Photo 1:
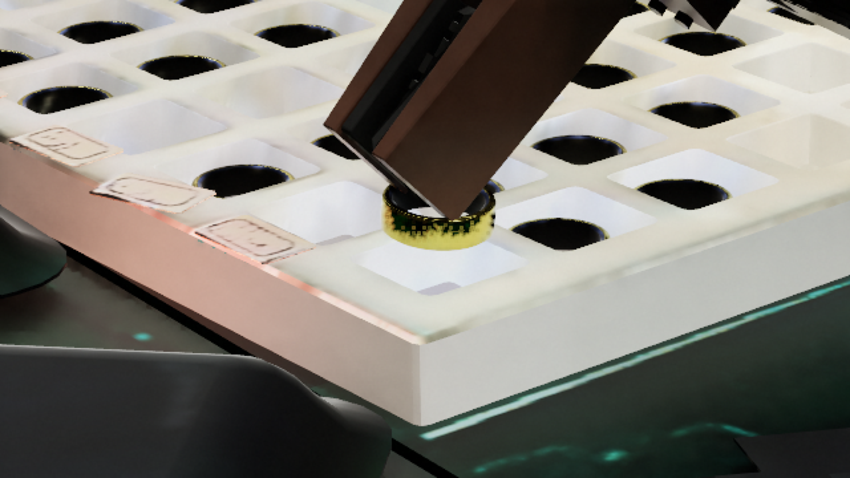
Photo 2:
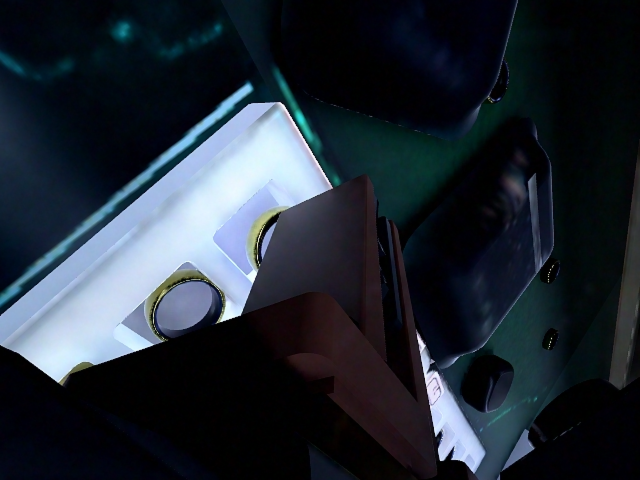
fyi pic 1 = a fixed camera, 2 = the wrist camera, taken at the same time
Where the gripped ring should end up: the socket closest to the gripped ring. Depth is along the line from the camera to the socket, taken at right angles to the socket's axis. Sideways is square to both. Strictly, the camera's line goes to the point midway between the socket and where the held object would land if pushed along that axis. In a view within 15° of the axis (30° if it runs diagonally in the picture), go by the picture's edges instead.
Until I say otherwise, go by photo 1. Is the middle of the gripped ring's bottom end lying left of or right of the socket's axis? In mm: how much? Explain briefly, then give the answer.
Leading end at x=437, y=228, socket at x=439, y=260
Gap along the axis ≈ 7.1 mm
Pushed straight in, it lands at x=437, y=260
Its miss has a component of 1.6 px left
Scale that way ≈ 4.85 px/mm
Offset = 1.6 / 4.85 = 0.3 mm
So: left, 0.3 mm
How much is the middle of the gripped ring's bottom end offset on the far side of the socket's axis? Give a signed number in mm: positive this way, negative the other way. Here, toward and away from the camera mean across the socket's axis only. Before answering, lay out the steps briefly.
Photo 1: leading end at x=437, y=228, socket at x=439, y=260
Photo 2: leading end at x=280, y=242, socket at x=268, y=236
Let g be the gap along the axis, d the offset away from photo 1's camera, and s the offset to the right in photo 1
s ≈ -0.3 mm
In photo 1 it looks 6.6 mm out along the axis: 0.92 g + 0.38 d = 6.6
In photo 2 it looks -0.1 mm across the axis (down is positive): 0.85 d + 0.53 s = -0.1
Solving: g = 7.1 mm, d = 0.1 mm
So: 0.1
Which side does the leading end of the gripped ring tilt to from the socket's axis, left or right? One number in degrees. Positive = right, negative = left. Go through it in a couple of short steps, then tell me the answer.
Leading end at x=437, y=228
10 mm back along its center line: x=439, y=183
If it were straight, that would be at x=436, y=182
The difference has a component of 3.4 px right
At about 4.9 px/mm, that's 3.4 / 4.9 = 0.7 mm
Its rear end leans asin(0.7 / 10) = 4° that way, so its leading end points left
So: -4
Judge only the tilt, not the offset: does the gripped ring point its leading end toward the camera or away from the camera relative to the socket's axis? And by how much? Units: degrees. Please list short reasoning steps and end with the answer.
If it were straight, the gripped ring would be seen about 68° from end-on
It's seen about 65° from end-on
Its rear end leans 68 - 65 = 3° toward the camera, so its leading end points away from the camera
So: away, 3 degrees
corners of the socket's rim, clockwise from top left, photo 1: x=346, y=258, x=448, y=225, x=532, y=262, x=429, y=296
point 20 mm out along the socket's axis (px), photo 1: x=437, y=169
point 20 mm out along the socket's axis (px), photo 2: x=303, y=254
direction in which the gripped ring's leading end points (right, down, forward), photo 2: [-0.55, -0.23, 0.81]
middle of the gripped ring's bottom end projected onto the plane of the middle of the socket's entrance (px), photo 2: x=269, y=236
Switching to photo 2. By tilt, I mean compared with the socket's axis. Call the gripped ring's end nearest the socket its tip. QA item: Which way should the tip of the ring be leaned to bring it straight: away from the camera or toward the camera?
The tip should be leaned 5° toward the camera.
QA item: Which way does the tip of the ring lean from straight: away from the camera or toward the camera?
The tip leans 5° away from the camera.
